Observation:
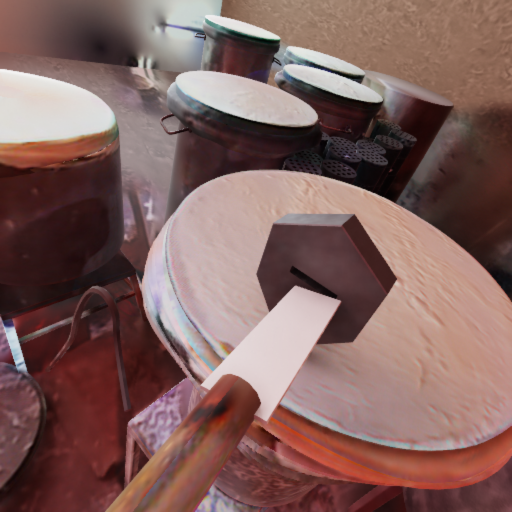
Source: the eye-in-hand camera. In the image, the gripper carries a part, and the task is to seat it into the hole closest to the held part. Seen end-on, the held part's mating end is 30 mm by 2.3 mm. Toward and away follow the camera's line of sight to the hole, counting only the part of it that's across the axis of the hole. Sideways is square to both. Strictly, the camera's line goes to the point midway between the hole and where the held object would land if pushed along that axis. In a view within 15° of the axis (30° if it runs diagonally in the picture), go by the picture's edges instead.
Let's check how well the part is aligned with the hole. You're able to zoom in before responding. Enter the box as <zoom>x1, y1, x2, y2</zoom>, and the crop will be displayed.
<zoom>160, 220, 400, 460</zoom>
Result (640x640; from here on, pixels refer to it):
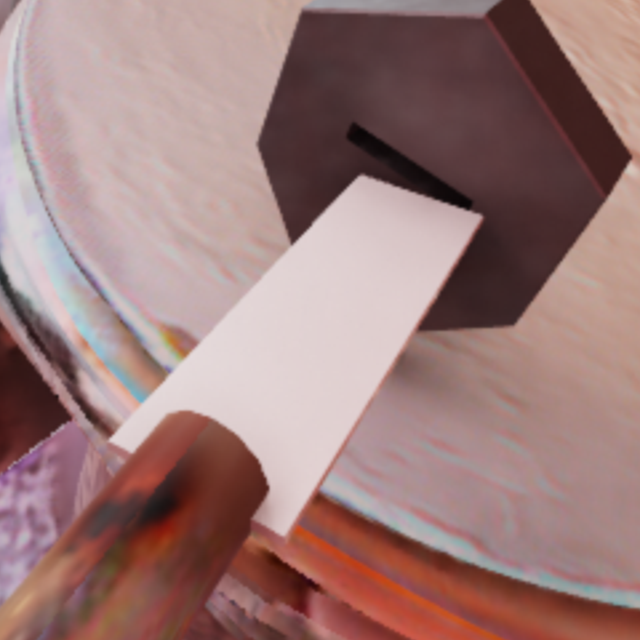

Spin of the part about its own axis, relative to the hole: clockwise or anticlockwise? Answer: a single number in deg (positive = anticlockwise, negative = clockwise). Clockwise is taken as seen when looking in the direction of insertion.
15

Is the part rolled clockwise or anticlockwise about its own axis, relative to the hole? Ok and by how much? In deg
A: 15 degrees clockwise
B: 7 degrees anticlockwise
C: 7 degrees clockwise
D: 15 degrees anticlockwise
D

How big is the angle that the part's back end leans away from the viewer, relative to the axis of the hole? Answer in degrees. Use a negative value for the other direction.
-7

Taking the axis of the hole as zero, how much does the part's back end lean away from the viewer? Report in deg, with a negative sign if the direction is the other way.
-7

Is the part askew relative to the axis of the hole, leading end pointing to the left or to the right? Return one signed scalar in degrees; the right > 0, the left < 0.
-3

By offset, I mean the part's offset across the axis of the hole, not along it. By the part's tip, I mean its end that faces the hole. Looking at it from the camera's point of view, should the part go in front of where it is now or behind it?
front

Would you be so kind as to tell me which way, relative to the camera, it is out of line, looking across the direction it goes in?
Away from the camera

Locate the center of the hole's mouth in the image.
(407, 168)

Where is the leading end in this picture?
(419, 198)

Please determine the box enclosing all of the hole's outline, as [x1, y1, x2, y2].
[345, 121, 473, 218]

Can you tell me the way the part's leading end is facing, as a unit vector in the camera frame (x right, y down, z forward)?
[0.49, -0.36, 0.79]

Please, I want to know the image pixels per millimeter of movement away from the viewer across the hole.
3.3

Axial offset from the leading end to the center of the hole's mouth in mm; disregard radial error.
3.1 mm

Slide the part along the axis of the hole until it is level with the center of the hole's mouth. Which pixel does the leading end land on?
(425, 191)

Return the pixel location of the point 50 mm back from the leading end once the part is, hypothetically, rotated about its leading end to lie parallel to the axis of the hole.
(300, 327)
